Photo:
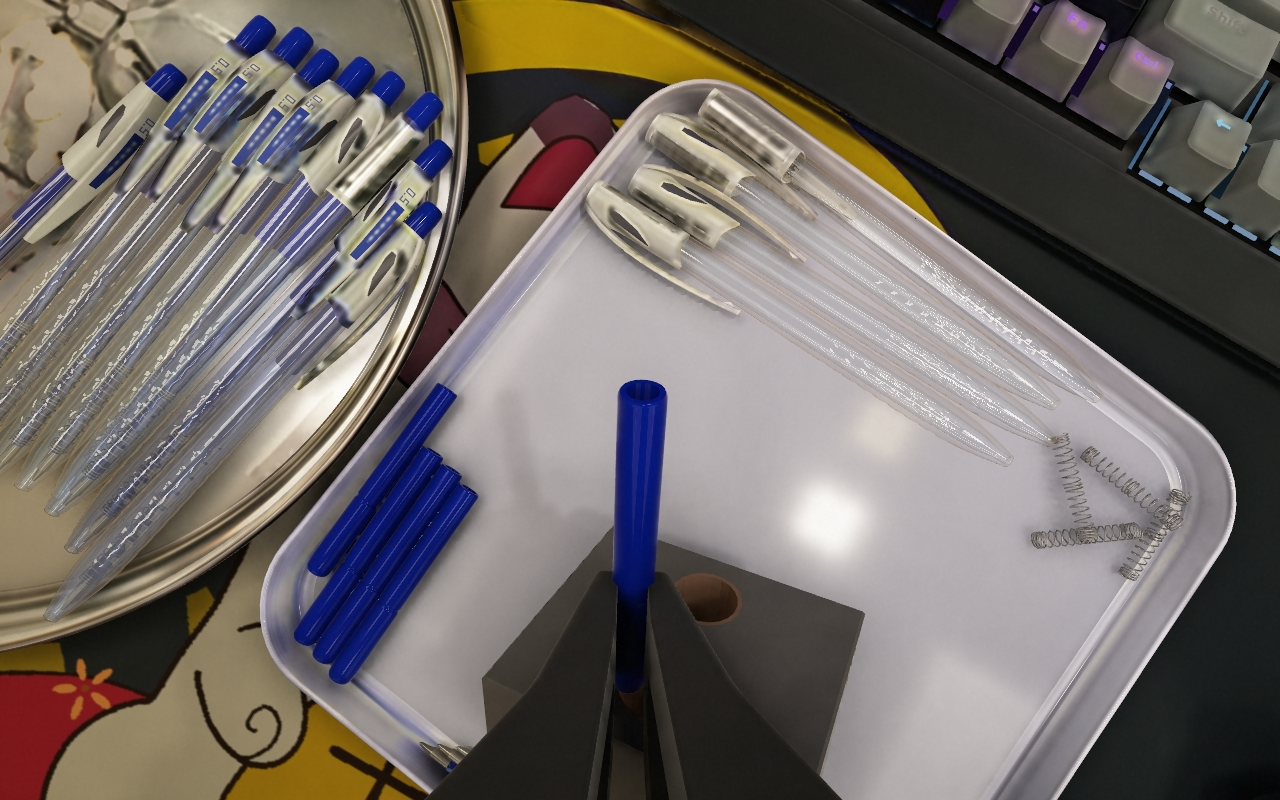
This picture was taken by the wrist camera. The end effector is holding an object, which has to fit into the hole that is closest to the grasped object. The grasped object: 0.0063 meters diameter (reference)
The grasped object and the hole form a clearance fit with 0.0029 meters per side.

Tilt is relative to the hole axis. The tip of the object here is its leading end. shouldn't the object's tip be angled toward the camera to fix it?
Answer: yes
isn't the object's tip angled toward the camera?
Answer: no
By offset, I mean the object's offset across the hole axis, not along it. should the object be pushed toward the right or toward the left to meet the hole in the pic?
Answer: toward the right
